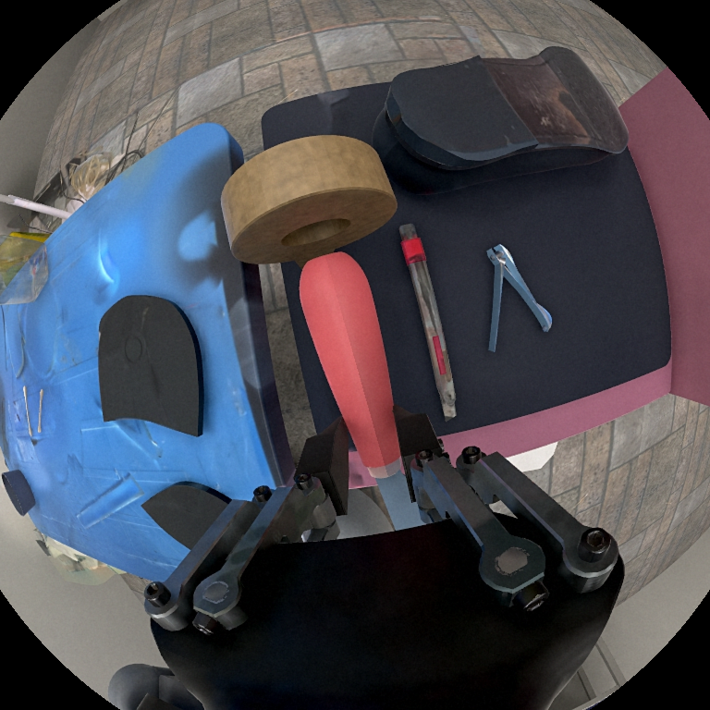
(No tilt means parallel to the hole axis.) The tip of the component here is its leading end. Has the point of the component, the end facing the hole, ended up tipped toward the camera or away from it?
Toward the camera

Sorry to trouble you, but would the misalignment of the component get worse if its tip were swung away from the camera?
No

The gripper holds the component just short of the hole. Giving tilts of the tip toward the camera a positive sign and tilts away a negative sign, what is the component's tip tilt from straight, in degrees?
+5°

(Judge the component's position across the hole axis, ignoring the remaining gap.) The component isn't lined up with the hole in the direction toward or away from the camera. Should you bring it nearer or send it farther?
Nearer
